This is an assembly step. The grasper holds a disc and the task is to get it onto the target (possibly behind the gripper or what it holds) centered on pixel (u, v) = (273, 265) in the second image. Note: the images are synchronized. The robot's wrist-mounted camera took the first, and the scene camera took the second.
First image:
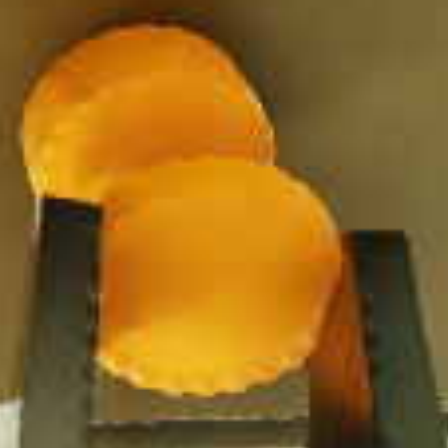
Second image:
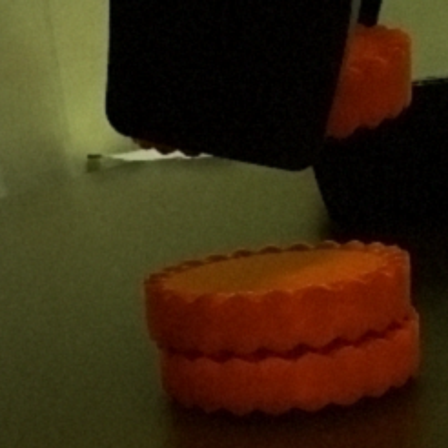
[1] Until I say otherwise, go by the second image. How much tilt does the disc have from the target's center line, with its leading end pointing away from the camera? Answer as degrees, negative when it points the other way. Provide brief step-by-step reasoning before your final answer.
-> If it were straight, the disc would be seen about 88° from end-on
It's seen about 78° from end-on
Its back end leans 88 - 78 = 10° nearer to the camera, so its leading end points further from the camera
=> 10
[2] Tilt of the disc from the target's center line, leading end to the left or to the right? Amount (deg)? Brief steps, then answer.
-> Leading end at (268, 117)
10 mm back along its center line: (260, 21)
If it were straight, that would be at (261, 20)
The difference has a component of 1.2 px to the left
At about 9.19 px/mm, that's 1.2 / 9.19 = 0.1 mm
Its back end leans asin(0.1 / 10) = 1° that way, so its leading end points to the right
=> 1 degree right
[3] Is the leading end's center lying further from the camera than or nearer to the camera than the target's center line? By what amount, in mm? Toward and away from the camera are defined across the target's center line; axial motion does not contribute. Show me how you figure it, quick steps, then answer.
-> The second image: leading end at (268, 117), target at (273, 265)
The first image: leading end at (204, 261), target at (158, 176)
Let g be the gap along the axis, d the offset away from the second image's camera, and s the offset to the right in the second image
s ≈ 0.6 mm
In the second image it looks 16.4 mm out along the axis: 0.99 g + 0.17 d = 16.4
In the first image it looks 1.6 mm across the axis (right is positive): 0.97 d - 0.25 s = 1.6
Solving: g = 16.3 mm, d = 1.8 mm
=> 1.8 mm further
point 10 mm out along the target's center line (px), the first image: (176, 225)
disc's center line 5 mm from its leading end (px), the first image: (207, 290)
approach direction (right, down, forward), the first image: [-0.26, -0.53, 0.81]
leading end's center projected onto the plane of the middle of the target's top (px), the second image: (278, 262)
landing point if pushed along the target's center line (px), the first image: (172, 177)
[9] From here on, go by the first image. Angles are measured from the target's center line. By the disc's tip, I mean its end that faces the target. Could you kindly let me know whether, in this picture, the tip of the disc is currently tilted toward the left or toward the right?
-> The tip is tilted toward the right.
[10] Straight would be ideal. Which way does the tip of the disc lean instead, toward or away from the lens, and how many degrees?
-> Away from the lens, 3°
